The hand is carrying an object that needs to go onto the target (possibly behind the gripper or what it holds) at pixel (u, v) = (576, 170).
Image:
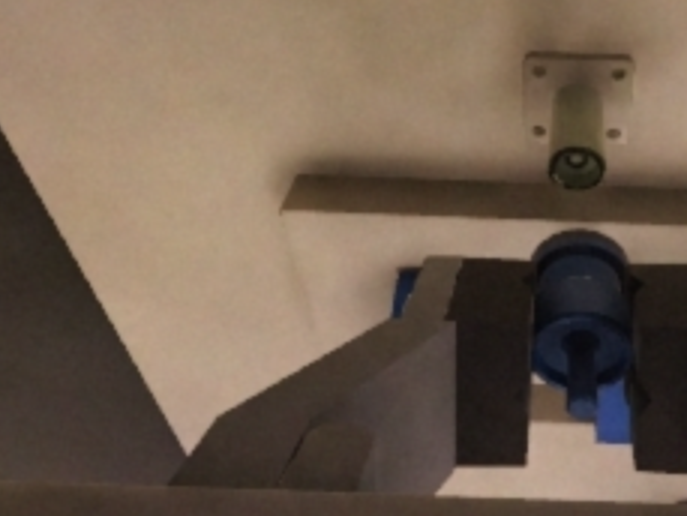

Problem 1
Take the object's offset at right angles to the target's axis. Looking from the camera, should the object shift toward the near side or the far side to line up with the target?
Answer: Near side
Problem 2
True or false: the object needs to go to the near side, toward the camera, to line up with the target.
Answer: True
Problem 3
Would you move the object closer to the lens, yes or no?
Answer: Yes
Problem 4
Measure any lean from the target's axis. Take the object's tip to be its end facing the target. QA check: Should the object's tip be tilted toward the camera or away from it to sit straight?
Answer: The tip should be tilted 11° toward the camera.
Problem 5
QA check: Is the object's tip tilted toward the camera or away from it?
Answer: The tip is tilted 11° away from the camera.
